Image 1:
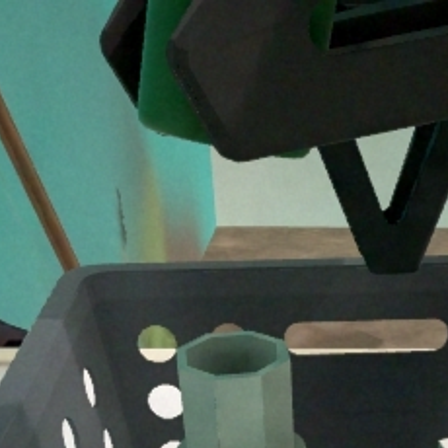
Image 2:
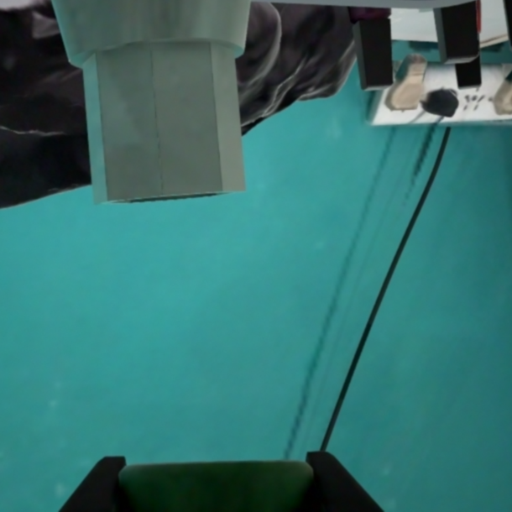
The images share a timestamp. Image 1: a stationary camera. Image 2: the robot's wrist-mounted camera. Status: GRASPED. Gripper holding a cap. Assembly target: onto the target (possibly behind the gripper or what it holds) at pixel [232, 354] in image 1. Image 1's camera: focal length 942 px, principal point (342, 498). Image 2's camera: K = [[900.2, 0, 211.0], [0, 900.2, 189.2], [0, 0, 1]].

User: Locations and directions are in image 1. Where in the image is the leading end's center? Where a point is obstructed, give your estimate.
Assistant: (224, 143)
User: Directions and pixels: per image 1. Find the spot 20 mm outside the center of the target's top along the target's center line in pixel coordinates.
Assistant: (222, 223)
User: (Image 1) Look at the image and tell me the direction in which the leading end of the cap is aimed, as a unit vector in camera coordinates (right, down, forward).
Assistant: [-0.19, 0.91, 0.38]
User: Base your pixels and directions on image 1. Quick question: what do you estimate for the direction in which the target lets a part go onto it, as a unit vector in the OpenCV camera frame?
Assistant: [0.01, 0.84, 0.55]
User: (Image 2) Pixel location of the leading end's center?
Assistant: (215, 462)
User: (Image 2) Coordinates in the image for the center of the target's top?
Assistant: (169, 198)
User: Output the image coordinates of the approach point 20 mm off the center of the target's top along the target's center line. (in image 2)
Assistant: (183, 367)
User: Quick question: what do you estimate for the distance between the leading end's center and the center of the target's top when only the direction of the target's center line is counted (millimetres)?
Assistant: 31
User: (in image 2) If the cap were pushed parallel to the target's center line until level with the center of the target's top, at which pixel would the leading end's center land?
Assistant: (193, 196)
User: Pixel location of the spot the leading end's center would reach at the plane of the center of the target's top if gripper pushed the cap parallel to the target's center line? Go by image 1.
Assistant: (240, 360)
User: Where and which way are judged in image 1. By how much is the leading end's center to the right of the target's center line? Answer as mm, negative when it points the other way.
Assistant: 1
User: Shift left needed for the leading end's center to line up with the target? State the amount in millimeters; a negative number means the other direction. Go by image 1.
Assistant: 1
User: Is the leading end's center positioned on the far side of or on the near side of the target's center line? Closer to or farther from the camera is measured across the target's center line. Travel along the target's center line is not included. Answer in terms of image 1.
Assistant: near side
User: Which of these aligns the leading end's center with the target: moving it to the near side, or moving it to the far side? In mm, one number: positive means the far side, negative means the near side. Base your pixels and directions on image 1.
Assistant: 3
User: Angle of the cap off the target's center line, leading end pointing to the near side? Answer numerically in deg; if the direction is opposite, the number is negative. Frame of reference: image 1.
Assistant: 9.2
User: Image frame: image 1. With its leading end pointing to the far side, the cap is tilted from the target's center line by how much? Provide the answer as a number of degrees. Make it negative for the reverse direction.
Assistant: -9.2
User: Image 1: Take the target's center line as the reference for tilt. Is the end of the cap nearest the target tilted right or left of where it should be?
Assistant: left
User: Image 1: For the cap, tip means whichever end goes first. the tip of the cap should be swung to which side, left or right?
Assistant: right
